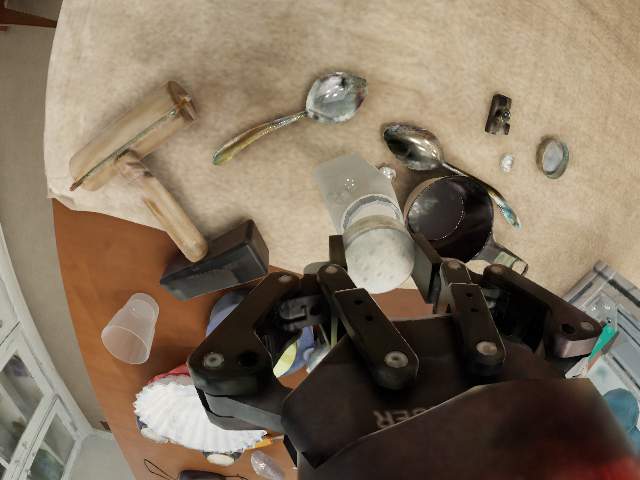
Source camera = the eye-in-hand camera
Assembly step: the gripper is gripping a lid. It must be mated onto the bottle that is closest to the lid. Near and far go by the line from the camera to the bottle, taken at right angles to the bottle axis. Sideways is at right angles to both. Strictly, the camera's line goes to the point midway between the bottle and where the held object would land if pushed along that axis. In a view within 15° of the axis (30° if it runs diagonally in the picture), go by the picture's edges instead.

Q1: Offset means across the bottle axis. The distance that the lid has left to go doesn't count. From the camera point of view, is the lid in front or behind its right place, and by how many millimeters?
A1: Behind, 3.2 mm
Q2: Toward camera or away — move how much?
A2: 3.2 mm toward the camera.
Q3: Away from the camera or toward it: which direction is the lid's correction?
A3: Toward the camera.
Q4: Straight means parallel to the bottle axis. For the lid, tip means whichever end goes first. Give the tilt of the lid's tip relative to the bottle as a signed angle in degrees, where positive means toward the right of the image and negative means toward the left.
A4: +5°
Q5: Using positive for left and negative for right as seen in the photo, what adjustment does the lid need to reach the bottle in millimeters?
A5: -5.9 mm
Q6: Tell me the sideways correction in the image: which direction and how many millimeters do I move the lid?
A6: Right, 5.9 mm
